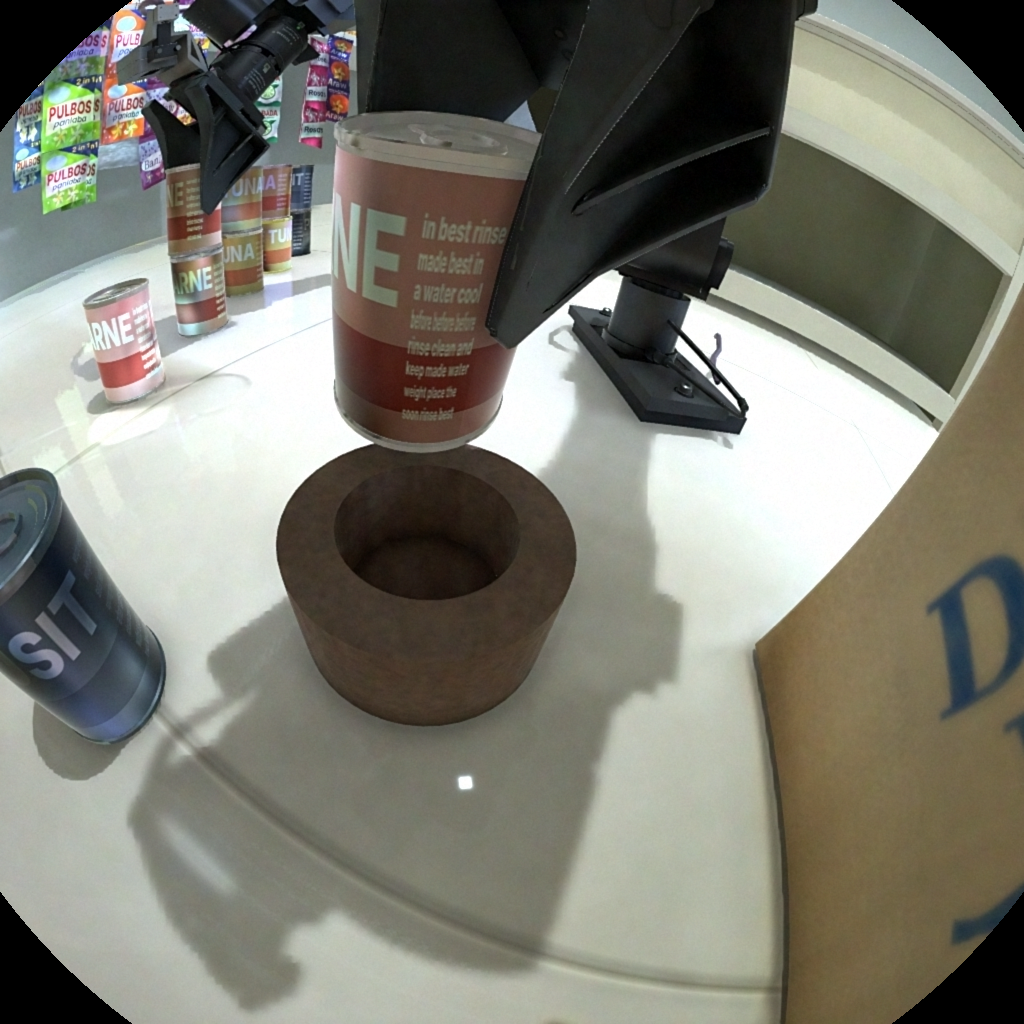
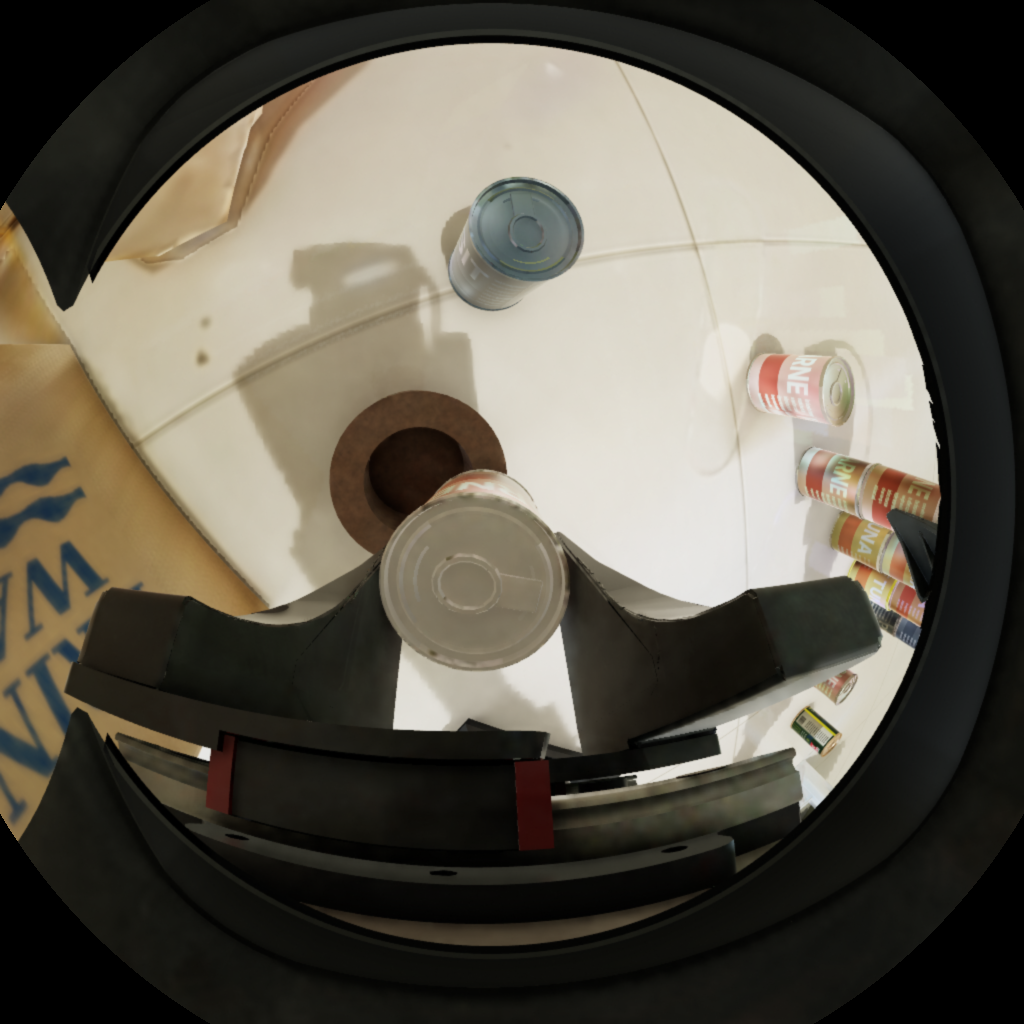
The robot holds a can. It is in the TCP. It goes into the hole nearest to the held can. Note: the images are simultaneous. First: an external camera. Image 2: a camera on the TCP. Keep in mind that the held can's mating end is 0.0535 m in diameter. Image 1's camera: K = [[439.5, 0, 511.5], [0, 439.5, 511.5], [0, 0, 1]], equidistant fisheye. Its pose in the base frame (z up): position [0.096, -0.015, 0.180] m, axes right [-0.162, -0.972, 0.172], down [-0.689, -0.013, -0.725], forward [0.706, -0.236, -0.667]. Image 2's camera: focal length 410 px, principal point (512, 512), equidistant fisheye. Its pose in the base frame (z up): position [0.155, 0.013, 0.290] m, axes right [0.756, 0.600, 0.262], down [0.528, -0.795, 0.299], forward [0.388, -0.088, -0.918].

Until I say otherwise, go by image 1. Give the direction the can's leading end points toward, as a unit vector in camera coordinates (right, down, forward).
[-0.23, 0.52, 0.82]
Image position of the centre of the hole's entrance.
(427, 522)
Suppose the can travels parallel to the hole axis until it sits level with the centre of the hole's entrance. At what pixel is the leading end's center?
(414, 460)
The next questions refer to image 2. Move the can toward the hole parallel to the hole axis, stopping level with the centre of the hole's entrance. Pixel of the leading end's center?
(471, 509)
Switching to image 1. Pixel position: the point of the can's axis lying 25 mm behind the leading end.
(426, 323)
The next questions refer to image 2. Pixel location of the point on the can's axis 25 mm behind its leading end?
(480, 540)
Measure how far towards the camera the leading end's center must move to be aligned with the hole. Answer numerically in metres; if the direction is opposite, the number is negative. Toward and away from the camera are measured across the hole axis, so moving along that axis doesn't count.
0.0240
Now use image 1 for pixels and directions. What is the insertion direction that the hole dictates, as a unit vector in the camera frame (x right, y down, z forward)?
[-0.17, 0.72, 0.67]
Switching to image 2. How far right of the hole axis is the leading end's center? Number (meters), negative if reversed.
0.0200
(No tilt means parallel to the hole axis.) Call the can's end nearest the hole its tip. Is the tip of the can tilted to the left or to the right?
The tip is tilted to the right.
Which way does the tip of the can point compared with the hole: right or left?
Right
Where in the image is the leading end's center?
(482, 527)
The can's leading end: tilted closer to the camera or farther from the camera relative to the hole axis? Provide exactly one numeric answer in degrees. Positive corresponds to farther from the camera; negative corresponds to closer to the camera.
12
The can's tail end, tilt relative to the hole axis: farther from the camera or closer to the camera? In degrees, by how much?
12° closer
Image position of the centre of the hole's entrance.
(419, 483)
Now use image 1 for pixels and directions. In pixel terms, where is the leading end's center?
(418, 388)
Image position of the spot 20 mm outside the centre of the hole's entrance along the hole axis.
(430, 470)
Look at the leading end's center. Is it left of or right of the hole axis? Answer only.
left
